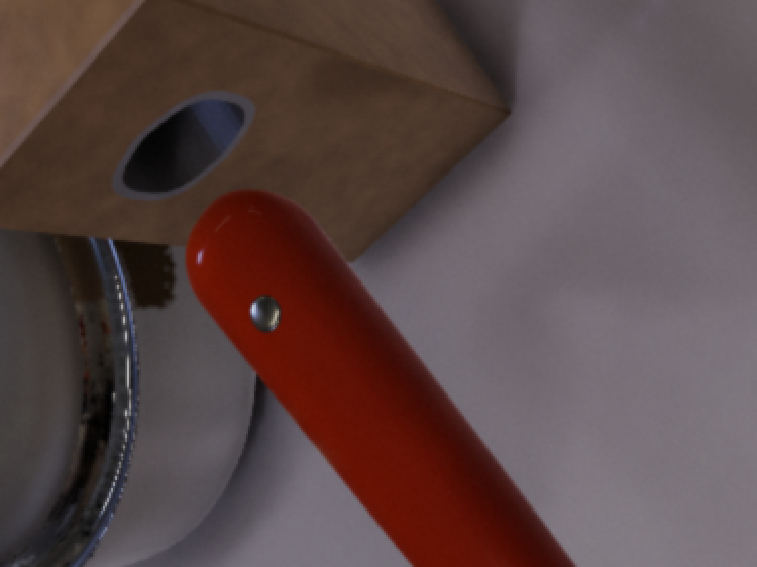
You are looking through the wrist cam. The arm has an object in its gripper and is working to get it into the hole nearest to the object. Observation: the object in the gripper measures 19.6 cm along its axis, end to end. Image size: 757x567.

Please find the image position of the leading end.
(216, 209)

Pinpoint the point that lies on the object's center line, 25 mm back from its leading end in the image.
(330, 353)

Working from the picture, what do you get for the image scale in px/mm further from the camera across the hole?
4.0

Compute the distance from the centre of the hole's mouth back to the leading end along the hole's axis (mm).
14.3

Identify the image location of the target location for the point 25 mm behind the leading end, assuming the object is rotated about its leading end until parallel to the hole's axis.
(318, 366)

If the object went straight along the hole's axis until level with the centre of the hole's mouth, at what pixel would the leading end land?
(159, 121)

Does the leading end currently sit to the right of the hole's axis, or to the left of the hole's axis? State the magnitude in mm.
0.8 mm left

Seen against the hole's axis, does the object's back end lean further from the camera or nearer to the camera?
nearer

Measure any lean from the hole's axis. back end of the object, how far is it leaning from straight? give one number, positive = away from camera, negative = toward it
-3.2°

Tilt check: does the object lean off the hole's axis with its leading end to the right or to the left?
left

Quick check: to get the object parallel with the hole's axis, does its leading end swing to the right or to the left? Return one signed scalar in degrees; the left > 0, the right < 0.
-5.0

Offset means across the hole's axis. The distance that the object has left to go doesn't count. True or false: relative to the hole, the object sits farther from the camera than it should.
False

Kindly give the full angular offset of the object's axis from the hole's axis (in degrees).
6.0
